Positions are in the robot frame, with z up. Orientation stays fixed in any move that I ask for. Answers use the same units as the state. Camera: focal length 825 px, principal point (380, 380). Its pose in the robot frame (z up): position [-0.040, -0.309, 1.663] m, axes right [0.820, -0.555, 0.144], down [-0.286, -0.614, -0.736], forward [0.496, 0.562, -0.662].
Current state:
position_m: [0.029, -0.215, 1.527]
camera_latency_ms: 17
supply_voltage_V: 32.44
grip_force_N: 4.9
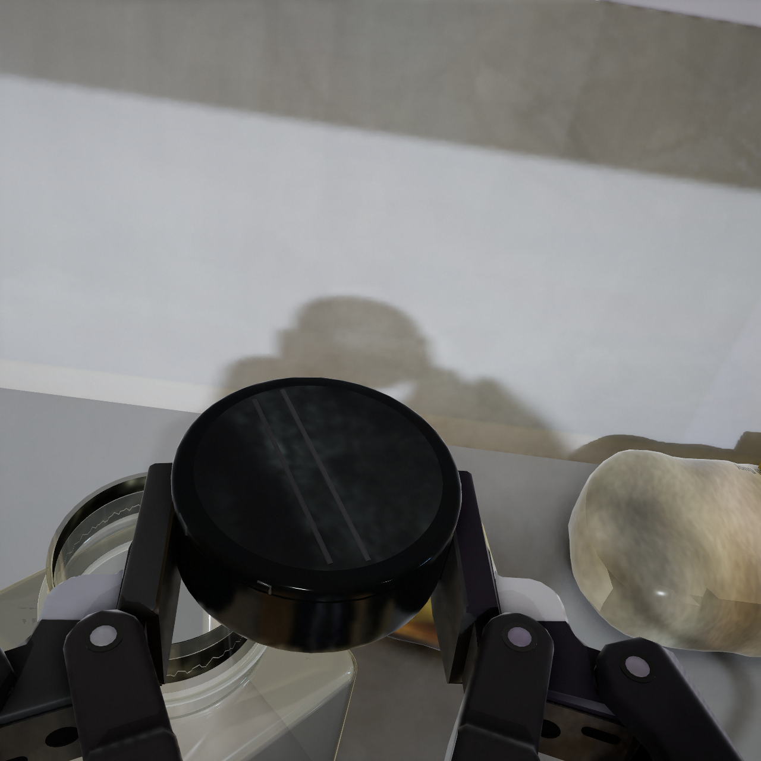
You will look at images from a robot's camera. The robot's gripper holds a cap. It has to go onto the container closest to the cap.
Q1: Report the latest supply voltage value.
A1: 32.44 V
